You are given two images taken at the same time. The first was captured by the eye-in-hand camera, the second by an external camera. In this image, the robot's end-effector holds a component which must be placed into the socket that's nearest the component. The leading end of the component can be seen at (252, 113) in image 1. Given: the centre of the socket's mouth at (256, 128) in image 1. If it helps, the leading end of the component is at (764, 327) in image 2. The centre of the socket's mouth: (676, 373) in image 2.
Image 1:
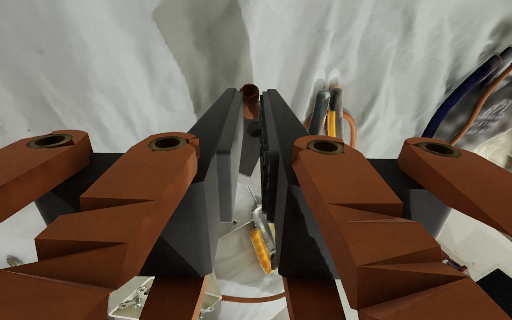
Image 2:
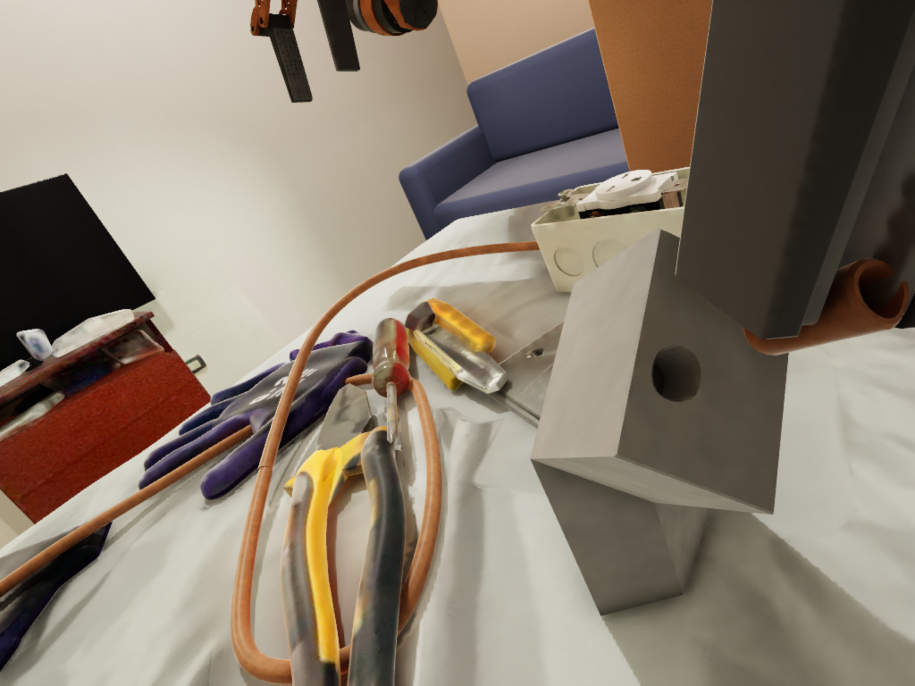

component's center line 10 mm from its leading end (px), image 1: (250, 101)
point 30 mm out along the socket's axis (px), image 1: (244, 98)
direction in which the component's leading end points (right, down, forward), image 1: [0.06, 0.36, 0.93]
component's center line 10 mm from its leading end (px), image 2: (823, 309)
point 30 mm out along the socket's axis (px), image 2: (833, 334)
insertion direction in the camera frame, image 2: [-0.29, 0.22, 0.93]
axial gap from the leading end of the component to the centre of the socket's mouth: 22.0 mm
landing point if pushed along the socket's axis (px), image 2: (664, 357)
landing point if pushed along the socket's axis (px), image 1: (259, 133)
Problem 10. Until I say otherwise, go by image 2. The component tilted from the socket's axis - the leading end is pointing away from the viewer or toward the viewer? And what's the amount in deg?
away, 7°
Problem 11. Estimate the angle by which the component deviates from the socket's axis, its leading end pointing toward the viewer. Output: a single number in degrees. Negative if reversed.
-7
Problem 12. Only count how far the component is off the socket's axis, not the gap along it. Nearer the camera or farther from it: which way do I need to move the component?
Farther from it.
